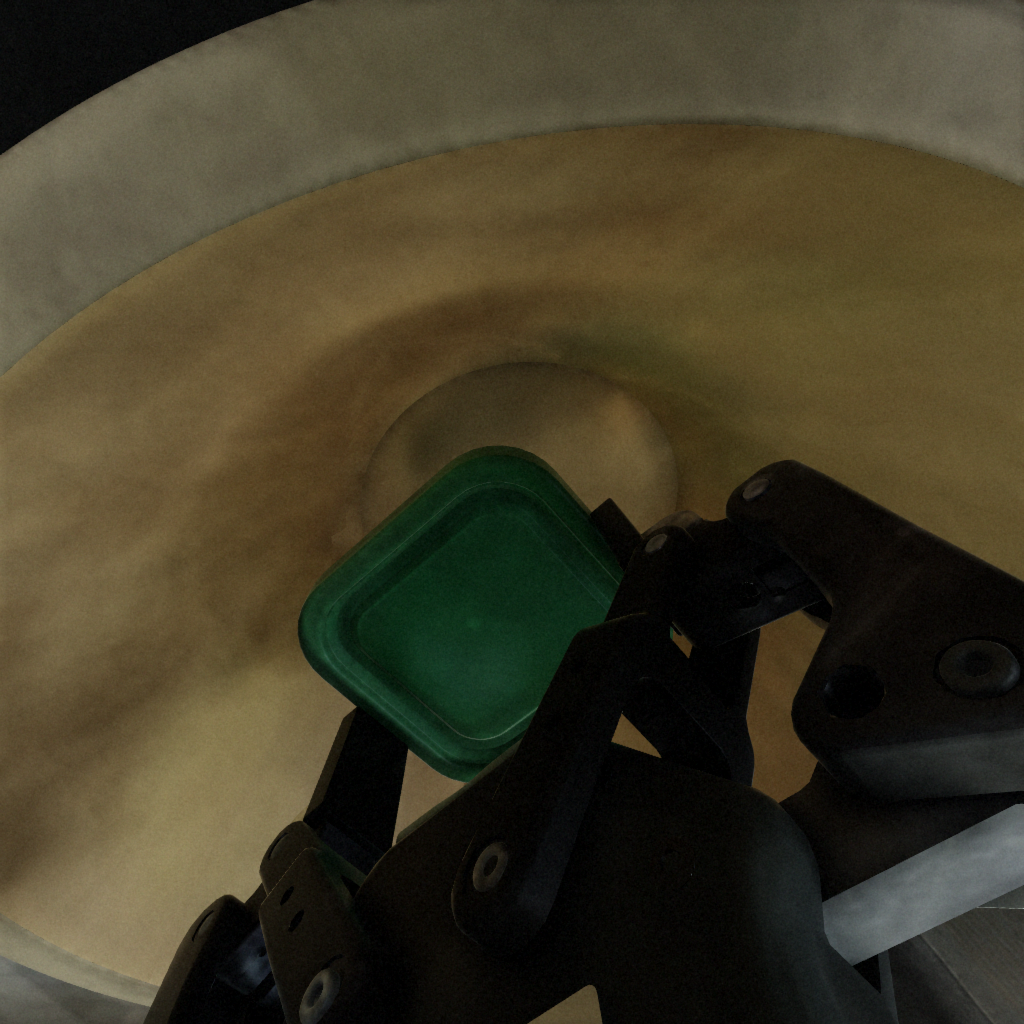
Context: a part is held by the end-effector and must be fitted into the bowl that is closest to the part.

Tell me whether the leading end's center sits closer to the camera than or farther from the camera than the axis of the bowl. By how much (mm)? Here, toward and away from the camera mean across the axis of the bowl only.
closer, 29.6 mm
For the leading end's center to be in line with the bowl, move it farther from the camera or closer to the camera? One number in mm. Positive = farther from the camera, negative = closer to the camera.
29.6
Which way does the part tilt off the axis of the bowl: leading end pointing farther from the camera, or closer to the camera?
farther
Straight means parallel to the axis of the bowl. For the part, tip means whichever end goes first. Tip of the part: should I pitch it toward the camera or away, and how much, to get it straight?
Toward, 14.6°
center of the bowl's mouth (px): (559, 645)
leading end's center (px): (488, 621)
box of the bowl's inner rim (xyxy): [168, 254, 942, 827]
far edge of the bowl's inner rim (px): (570, 825)
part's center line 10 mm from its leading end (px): (488, 640)
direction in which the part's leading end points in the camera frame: [-0.04, -0.34, 0.94]
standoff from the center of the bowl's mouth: 14.6 mm
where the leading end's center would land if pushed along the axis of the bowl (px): (487, 586)
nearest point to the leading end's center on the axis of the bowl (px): (565, 680)
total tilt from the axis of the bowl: 14.6 degrees
